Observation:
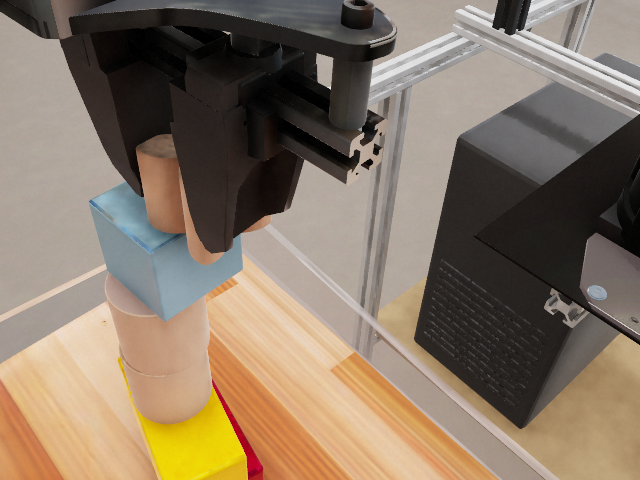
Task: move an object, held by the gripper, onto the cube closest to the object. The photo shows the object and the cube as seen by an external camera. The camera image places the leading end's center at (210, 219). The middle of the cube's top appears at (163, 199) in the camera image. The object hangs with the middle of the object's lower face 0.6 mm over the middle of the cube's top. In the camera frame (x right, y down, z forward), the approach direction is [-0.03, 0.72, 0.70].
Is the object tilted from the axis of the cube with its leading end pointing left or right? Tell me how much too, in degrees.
1 degree left
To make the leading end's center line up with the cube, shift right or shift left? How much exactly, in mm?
11.6 mm left
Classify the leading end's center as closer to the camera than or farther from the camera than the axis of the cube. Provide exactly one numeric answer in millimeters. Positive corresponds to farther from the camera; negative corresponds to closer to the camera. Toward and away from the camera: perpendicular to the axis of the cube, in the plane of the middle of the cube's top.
-11.3
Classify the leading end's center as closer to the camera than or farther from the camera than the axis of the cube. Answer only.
Closer
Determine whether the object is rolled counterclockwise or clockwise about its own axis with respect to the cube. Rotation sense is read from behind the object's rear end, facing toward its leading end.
Counterclockwise
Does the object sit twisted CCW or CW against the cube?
It sits twisted 2° CCW.
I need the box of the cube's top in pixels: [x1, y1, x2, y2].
[86, 153, 240, 254]
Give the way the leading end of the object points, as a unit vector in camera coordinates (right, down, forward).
[-0.05, 0.71, 0.70]
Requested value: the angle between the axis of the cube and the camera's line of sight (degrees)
50
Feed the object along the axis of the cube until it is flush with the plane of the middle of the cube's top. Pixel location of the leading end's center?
(210, 221)
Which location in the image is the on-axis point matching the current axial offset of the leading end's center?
(163, 198)
